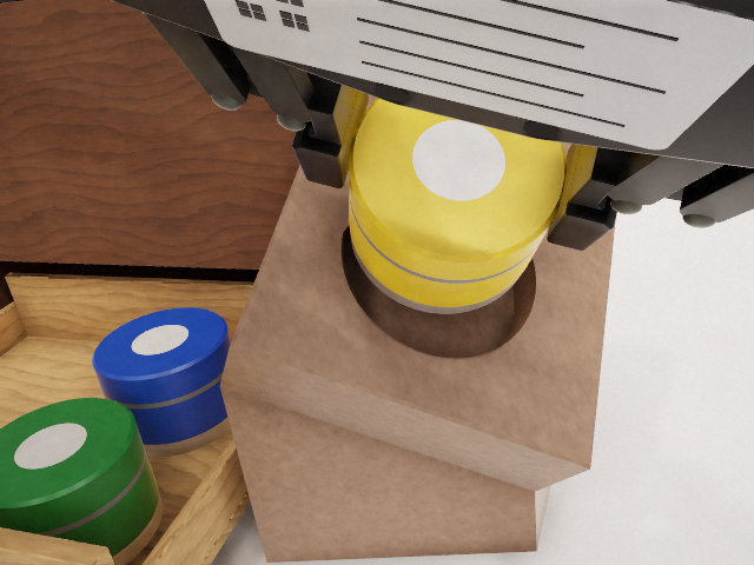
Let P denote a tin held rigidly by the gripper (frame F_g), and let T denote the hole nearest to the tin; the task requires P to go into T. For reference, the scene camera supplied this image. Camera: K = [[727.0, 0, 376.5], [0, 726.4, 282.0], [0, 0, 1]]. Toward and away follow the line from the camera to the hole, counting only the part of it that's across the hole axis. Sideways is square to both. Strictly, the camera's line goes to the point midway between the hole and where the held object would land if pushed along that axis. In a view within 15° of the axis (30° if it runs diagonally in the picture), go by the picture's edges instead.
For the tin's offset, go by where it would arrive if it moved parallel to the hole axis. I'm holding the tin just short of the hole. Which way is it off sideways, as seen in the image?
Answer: Left.
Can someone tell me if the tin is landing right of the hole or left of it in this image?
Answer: It's landing left of it.
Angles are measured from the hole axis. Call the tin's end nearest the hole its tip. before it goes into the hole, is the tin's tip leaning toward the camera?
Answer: no
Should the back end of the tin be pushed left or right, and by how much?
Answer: Right, 9°
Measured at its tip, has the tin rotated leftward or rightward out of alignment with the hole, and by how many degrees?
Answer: Rightward, 9°
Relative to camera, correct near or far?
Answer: Near
